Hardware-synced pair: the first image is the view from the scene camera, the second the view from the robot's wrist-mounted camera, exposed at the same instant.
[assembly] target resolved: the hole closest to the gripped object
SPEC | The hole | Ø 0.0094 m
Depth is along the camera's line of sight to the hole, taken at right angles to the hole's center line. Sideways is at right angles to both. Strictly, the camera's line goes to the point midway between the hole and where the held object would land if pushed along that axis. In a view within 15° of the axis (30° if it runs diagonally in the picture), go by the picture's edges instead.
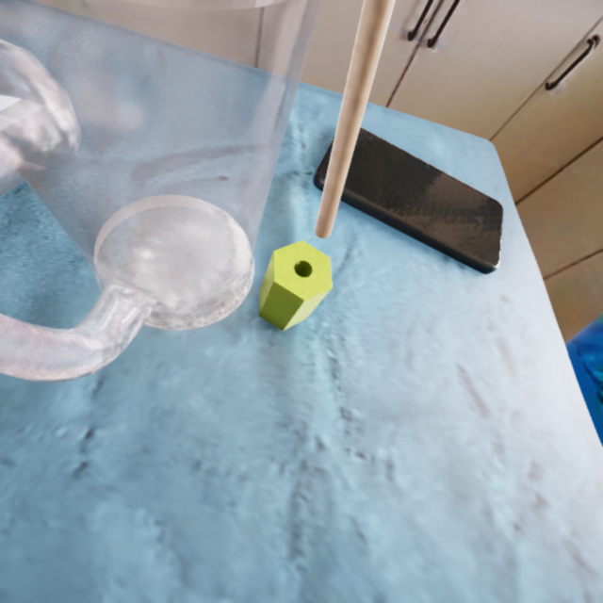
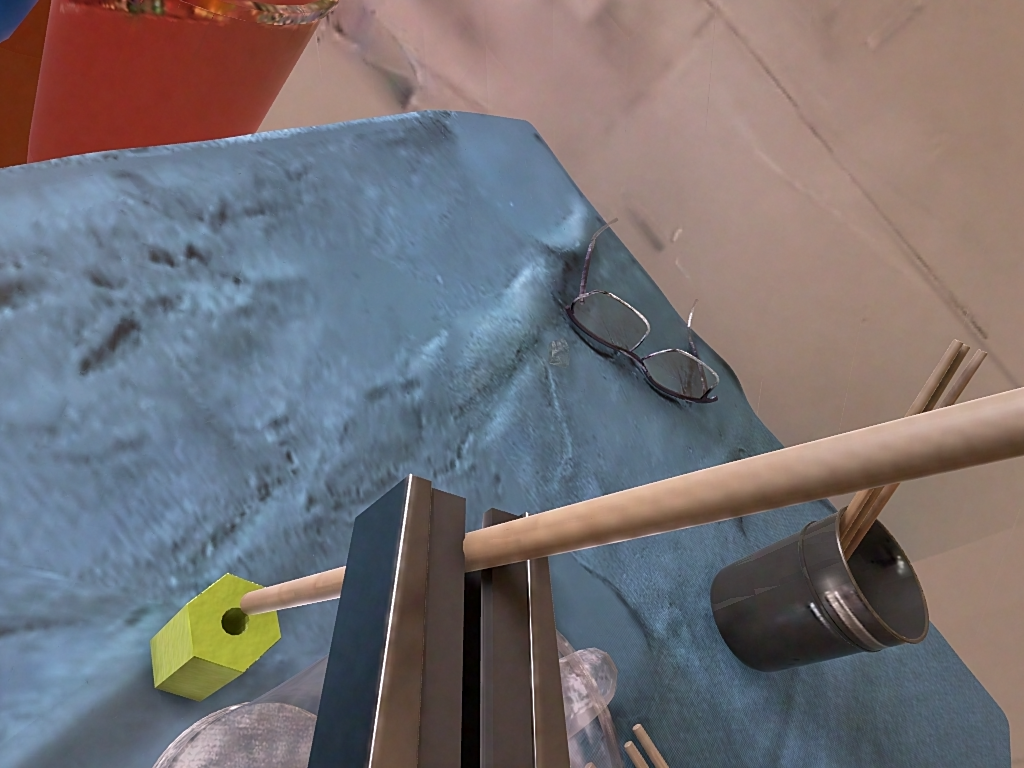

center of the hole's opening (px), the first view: (303, 268)
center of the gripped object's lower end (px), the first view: (322, 233)
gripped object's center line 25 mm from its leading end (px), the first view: (334, 182)
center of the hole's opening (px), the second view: (235, 621)
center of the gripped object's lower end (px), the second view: (250, 603)
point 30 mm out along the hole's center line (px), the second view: (267, 594)
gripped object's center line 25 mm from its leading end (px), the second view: (278, 597)
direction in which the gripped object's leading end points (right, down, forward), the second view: [-0.59, 0.31, 0.75]
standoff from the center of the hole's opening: 25.1 mm
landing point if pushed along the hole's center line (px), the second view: (224, 625)
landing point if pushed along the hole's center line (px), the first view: (305, 262)
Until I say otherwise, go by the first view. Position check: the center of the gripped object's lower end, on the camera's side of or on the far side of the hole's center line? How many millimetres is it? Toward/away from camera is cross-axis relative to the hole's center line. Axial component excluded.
3.7 mm to the far side
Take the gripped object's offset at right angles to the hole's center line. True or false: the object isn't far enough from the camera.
False
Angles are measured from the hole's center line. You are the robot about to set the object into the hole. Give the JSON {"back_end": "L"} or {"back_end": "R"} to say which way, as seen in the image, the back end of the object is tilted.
{"back_end": "L"}
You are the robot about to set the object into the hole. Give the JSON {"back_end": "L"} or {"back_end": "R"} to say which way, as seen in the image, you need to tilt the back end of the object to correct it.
{"back_end": "R"}
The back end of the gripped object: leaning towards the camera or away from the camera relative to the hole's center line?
away
